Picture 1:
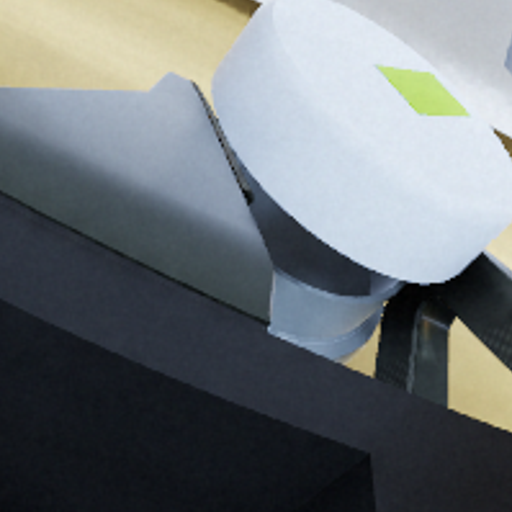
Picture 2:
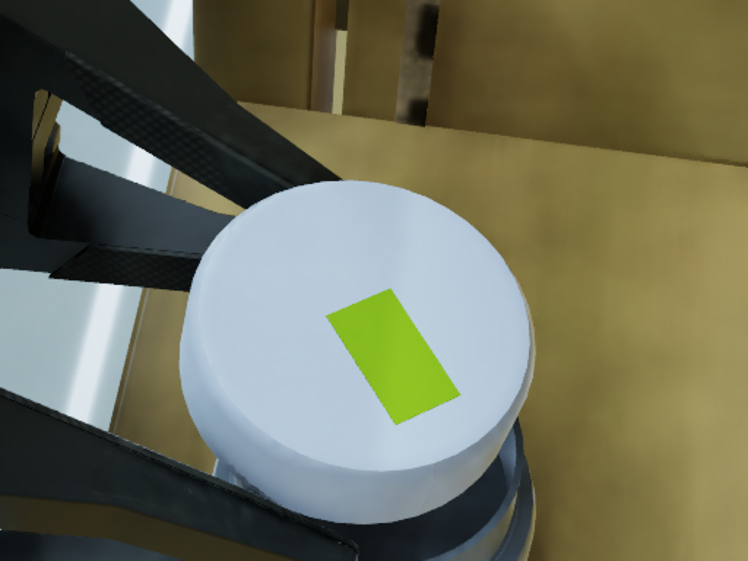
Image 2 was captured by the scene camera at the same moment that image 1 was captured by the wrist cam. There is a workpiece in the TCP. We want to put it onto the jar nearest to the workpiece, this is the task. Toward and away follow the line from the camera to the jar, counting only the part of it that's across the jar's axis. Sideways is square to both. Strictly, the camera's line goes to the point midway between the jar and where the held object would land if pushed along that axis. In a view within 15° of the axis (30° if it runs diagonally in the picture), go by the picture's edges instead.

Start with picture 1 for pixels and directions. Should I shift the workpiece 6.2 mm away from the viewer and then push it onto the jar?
Not yet. Tilt the workpiece's top 7.9 degrees toward the viewer, pivoting on its lower end. Then make that move, and guide it straight on.

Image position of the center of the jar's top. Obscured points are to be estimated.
[315, 196]

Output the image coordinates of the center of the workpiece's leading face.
[344, 162]

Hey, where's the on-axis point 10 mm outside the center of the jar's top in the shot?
[349, 157]

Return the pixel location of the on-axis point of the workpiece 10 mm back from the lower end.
[385, 114]

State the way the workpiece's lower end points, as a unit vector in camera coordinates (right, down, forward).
[-0.58, 0.70, 0.42]

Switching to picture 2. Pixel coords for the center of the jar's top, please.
[379, 442]

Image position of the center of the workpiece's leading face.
[348, 370]

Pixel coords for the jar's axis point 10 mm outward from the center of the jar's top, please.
[383, 404]

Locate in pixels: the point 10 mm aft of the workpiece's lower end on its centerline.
[361, 334]

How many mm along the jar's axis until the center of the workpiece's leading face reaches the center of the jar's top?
12.5 mm

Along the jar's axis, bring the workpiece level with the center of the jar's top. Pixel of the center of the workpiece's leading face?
[344, 419]

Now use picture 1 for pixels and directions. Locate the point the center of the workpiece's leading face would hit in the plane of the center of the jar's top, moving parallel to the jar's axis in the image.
[299, 213]

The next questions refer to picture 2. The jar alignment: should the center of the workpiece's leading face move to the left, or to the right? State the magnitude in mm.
right, 5.3 mm

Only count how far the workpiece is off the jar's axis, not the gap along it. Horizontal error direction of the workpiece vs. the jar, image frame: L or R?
L

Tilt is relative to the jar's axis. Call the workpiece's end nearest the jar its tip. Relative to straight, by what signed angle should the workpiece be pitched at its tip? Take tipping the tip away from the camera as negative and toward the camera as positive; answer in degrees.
+3.6°

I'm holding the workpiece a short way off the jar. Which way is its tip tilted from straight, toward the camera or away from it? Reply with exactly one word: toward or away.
away
